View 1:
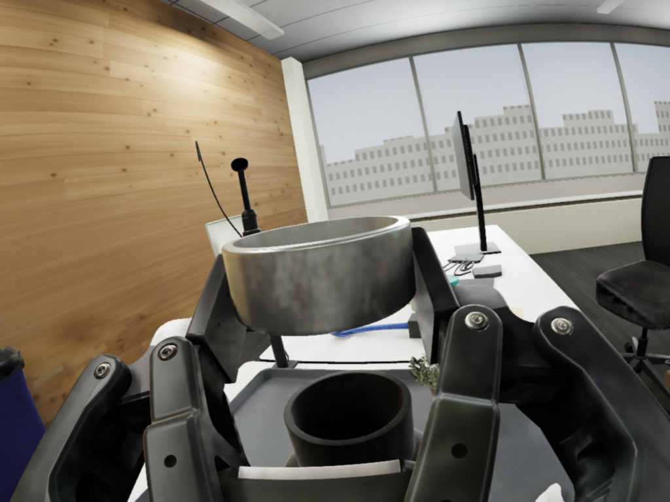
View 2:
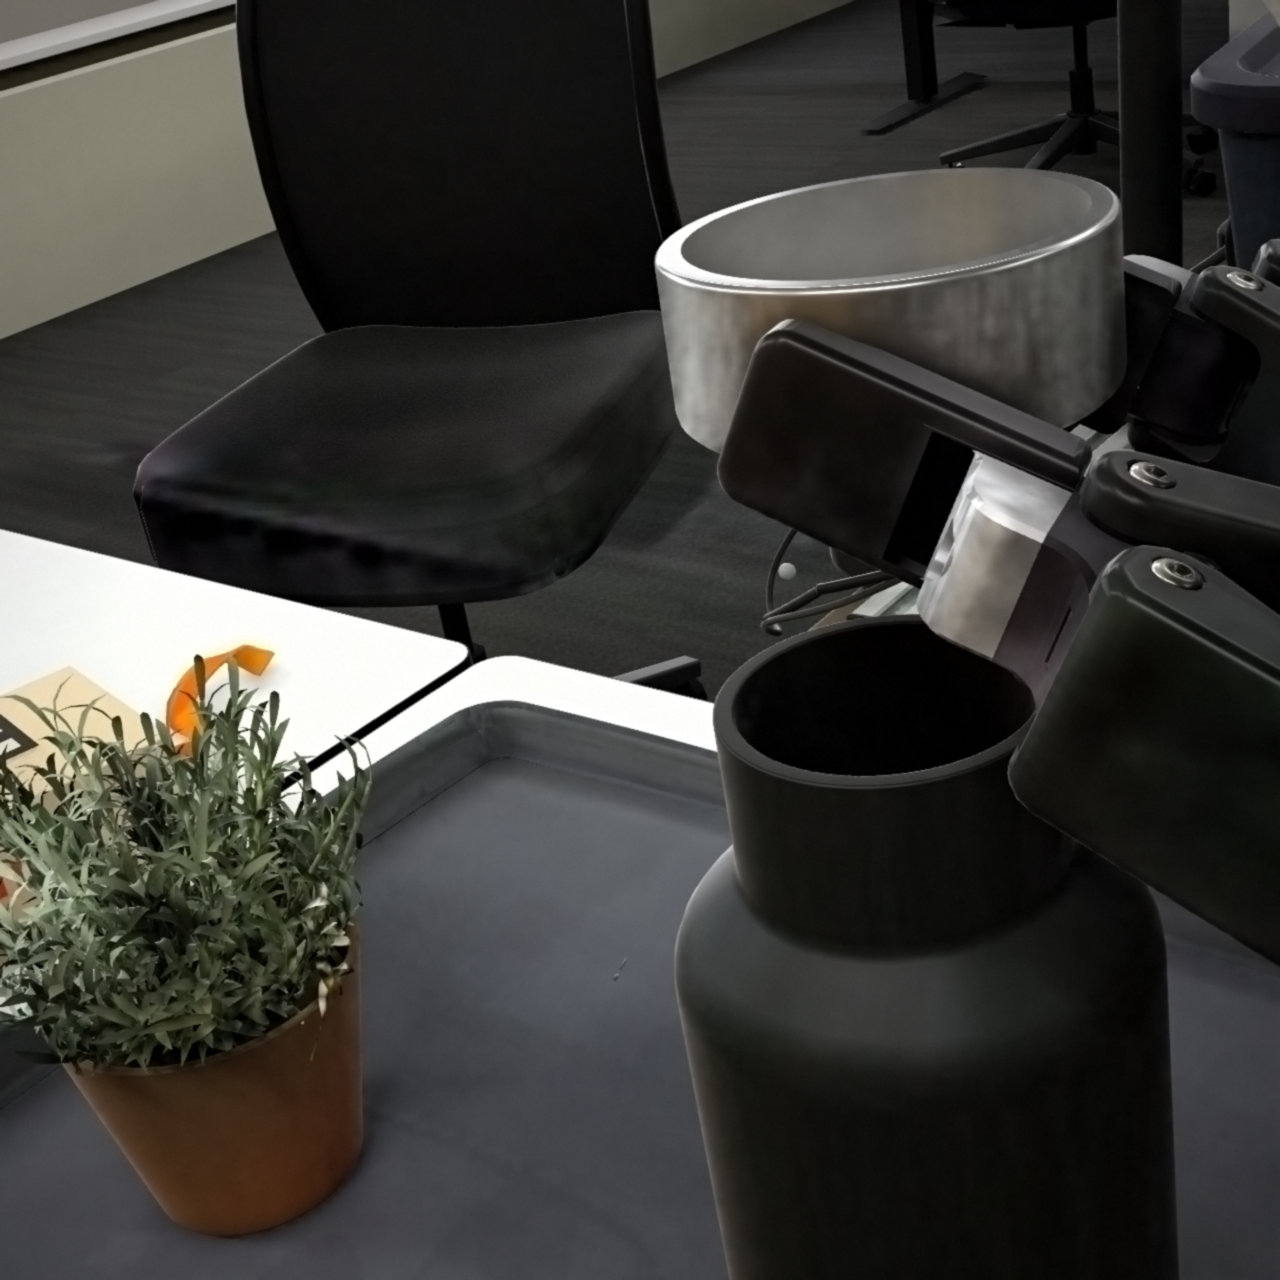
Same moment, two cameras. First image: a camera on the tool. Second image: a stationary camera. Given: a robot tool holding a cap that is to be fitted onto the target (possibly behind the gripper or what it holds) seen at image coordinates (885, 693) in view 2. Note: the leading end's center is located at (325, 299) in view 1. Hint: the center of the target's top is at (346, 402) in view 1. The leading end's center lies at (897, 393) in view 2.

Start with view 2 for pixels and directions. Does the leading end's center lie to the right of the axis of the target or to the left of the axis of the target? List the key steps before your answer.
Leading end at (897, 393), target at (885, 693)
Gap along the axis ≈ 44.0 mm
Pushed straight on, it lands at (928, 694)
Its miss has a component of 42.5 px to the right
Scale that way ≈ 7.32 px/mm
Offset = 42.5 / 7.32 = 5.8 mm
Answer: right
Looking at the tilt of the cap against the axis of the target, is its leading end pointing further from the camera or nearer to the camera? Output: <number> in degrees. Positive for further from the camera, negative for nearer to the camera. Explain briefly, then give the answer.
If it were straight, the cap would be seen about 70° from end-on
It's seen about 72° from end-on
Its back end leans 72 - 70 = 2° further from the camera, so its leading end points nearer to the camera
Answer: -2
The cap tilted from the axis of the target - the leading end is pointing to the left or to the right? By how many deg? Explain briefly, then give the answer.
Leading end at (897, 393)
20 mm back along its center line: (883, 237)
If it were straight, that would be at (882, 239)
The difference has a component of 1.4 px to the right
At about 8.28 px/mm, that's 1.4 / 8.28 = 0.2 mm
Its back end leans asin(0.2 / 20) = 1° that way, so its leading end points to the left
Answer: 1° left
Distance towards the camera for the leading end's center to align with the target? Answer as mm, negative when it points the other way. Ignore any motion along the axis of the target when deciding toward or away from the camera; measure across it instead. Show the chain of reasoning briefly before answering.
View 2: leading end at (897, 393), target at (885, 693)
View 1: leading end at (325, 299), target at (346, 402)
Let g be the gap along the axis, d the offset away from view 2's camera, and s the offset to the right in view 2
s ≈ 5.8 mm
In view 2 it looks 37.6 mm out along the axis: 0.87 g + 0.49 d - 0.01 s = 37.6
In view 1 it looks -0.3 mm across the axis (right is positive): 0.98 d + 0.21 s = -0.3
Solving: g = 44.2 mm, d = -1.5 mm
Answer: -1.5
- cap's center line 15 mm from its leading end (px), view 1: (318, 252)
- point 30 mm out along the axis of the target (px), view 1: (332, 331)
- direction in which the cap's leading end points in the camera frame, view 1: [0.14, 0.97, 0.18]
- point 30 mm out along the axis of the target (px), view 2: (862, 494)
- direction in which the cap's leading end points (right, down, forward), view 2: [0.15, 0.90, 0.42]
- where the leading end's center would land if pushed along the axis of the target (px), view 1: (347, 411)
